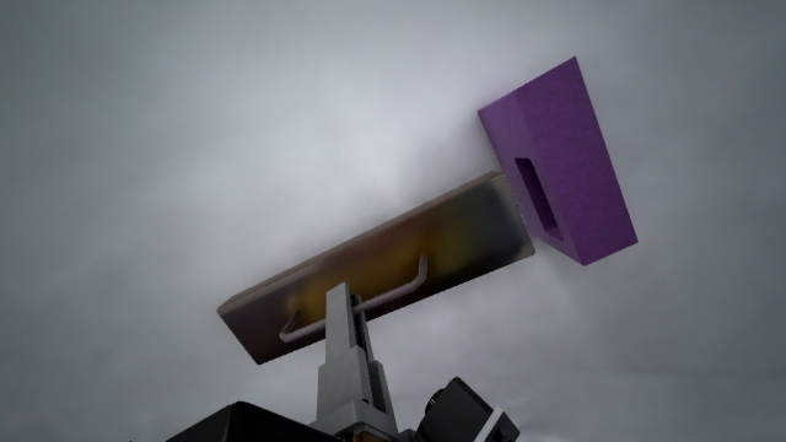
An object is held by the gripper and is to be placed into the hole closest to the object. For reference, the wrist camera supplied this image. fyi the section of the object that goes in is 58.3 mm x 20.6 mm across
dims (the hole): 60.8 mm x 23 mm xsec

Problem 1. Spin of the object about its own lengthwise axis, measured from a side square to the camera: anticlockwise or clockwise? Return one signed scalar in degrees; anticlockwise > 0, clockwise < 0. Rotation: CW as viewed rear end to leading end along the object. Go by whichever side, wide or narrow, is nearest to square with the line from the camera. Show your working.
Across its leading end, its midline runs from (499, 170) to (531, 247)
Square to the camera, that would run from (495, 171) to (537, 251)
So it's rolled about 21° clockwise
Answer: -21
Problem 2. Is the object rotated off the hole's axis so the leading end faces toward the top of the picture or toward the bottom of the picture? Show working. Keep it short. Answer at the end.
Leading end at (515, 210)
50 mm back along its center line: (444, 242)
If it were straight, that would be at (445, 245)
The difference has a component of 3.2 px toward the top of the picture
At about 1.49 px/mm, that's 3.2 / 1.49 = 2.1 mm
Its rear end leans asin(2.1 / 50) = 2° that way, so its leading end points toward the bottom of the picture
Answer: down
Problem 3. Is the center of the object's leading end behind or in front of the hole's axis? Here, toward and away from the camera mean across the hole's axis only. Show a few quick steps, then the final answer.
Leading end at (515, 210), hole at (538, 199)
Gap along the axis ≈ 18.1 mm
Pushed straight in, it lands at (542, 197)
Its miss has a component of 4.3 px toward the viewer
Scale that way ≈ 0.6 px/mm
Offset = 4.3 / 0.6 = 7.2 mm
Answer: in front
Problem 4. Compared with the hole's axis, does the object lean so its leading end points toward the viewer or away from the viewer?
toward
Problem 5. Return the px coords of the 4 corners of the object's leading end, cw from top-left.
(494, 169), (504, 172), (538, 253), (525, 242)
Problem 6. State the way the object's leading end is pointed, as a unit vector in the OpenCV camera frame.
[0.88, -0.43, -0.20]
